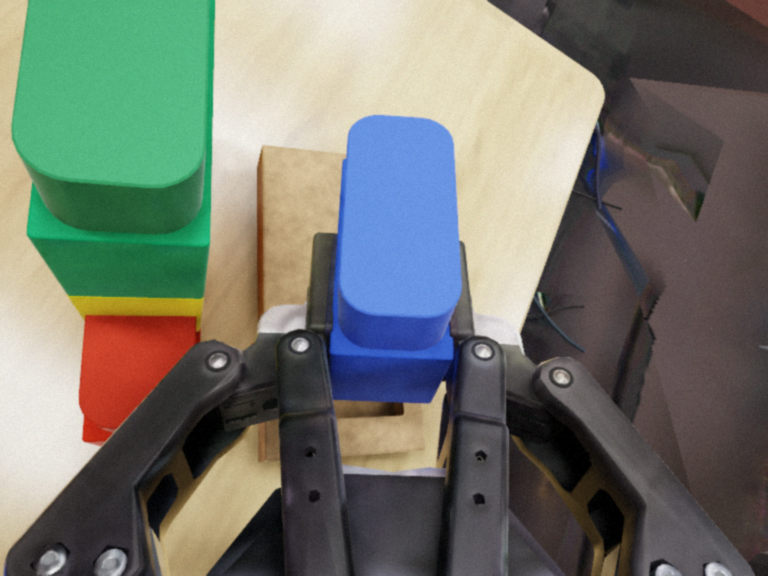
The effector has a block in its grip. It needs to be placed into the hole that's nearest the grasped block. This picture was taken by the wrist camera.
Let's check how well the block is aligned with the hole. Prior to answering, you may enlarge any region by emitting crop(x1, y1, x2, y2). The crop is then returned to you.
crop(160, 150, 510, 500)
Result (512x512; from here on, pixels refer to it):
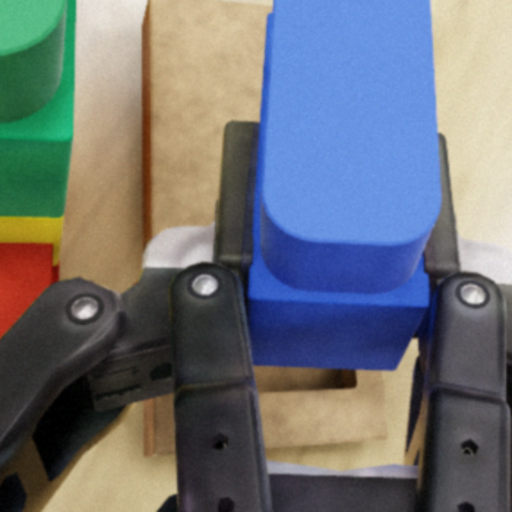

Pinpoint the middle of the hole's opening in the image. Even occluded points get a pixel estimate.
(288, 264)

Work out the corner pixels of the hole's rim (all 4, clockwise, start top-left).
(221, 144), (338, 150), (357, 388), (230, 394)

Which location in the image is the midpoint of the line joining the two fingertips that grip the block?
(334, 164)

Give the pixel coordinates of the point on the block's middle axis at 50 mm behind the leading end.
(347, 109)

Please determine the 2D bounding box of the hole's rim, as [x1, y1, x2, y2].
[221, 144, 357, 394]

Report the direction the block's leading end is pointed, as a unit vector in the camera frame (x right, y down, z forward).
[-0.08, 0.47, 0.88]

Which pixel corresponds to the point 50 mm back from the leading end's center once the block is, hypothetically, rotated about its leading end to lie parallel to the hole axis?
(418, 159)

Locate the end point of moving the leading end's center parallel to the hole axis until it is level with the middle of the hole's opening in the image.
(290, 262)

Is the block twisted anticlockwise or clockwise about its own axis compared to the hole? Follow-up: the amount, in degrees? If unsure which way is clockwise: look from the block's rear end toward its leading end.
clockwise, 7.3°

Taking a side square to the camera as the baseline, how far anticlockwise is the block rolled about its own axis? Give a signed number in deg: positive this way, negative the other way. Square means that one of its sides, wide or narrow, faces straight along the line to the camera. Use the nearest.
7.6

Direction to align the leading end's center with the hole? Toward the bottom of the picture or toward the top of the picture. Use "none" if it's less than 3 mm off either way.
none

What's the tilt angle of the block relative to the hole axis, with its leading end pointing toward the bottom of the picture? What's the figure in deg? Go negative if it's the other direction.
10.2

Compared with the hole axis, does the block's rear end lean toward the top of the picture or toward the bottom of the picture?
up

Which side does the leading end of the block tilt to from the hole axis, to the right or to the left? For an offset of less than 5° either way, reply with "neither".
right

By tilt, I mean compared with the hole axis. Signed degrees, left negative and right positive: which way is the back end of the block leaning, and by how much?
-14.1°
